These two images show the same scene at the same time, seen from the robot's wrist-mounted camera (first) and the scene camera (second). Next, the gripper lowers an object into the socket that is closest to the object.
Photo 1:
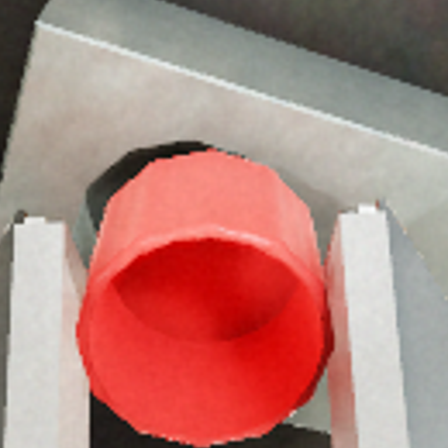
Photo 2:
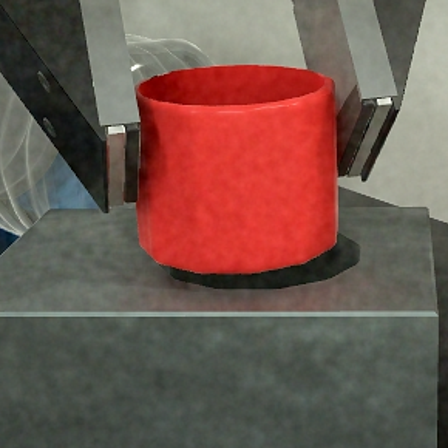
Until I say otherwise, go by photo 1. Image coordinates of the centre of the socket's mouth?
(185, 244)
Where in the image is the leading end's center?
(207, 251)
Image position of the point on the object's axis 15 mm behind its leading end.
(207, 295)
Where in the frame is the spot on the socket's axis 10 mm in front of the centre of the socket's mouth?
(183, 274)
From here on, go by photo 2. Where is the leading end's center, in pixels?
(240, 240)
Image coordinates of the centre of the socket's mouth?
(261, 254)
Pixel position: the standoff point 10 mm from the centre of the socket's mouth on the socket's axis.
(258, 201)
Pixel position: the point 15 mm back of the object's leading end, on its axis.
(235, 160)
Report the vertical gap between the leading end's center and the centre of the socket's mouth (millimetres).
3 mm
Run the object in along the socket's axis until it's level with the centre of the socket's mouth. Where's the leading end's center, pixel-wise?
(241, 257)
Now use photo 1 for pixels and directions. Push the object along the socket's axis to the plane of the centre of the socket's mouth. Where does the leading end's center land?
(207, 242)
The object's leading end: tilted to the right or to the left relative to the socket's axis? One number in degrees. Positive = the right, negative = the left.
-1
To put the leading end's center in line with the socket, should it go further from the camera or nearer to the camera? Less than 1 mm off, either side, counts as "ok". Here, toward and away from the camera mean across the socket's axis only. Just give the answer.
ok
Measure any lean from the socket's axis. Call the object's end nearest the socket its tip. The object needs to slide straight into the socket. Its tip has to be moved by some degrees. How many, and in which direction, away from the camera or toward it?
3 degrees, toward the camera.
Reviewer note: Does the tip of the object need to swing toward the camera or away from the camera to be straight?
The tip needs to swing 3° toward the camera.
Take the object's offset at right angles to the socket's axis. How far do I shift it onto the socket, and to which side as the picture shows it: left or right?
4 mm to the left
